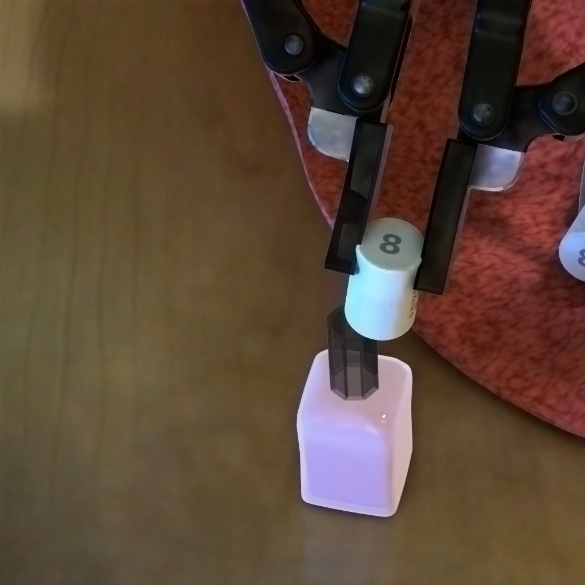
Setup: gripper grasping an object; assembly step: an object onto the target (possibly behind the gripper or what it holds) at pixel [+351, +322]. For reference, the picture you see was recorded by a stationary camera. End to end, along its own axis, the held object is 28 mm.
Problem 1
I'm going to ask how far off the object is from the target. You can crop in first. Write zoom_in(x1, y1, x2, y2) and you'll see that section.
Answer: zoom_in(290, 230, 460, 400)
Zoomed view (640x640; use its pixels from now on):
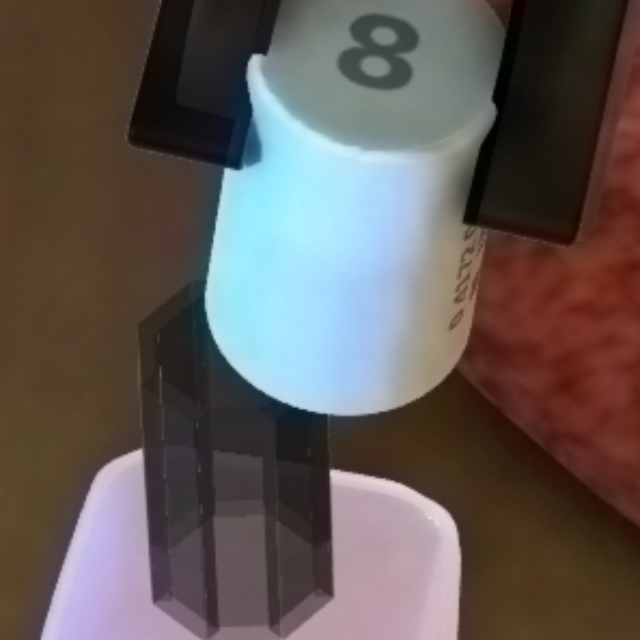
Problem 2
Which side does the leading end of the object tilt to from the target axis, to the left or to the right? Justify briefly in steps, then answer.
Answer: Leading end at [338, 308]
20 mm back along its center line: [368, 123]
If it were straight, that would be at [334, 104]
The difference has a component of 33.6 px to the right
At about 15.53 px/mm, that's 33.6 / 15.53 = 2.2 mm
Its back end leans asin(2.2 / 20) = 6° that way, so its leading end points to the left
Final answer: left
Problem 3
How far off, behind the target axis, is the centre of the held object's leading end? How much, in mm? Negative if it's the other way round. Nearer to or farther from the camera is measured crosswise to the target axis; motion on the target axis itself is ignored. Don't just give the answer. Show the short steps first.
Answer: Leading end at [338, 308], target at [232, 349]
Gap along the axis ≈ 6.5 mm
Pushed straight on, it lands at [339, 371]
Its miss has a component of 25.0 px toward the viewer
Scale that way ≈ 11.27 px/mm
Offset = 25.0 / 11.27 = 2.2 mm
Final answer: -2.2
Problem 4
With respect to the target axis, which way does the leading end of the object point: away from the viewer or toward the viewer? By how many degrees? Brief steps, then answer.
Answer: If it were straight, the object would be seen about 41° from end-on
It's seen about 37° from end-on
Its back end leans 41 - 37 = 4° toward the viewer, so its leading end points away from the viewer
Final answer: away, 4°
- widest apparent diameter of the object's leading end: 268 px
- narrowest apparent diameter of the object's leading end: 212 px
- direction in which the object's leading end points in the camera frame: [-0.06, 0.60, 0.80]
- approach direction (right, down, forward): [0.05, 0.66, 0.75]
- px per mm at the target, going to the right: 14.8
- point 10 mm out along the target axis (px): [229, 251]
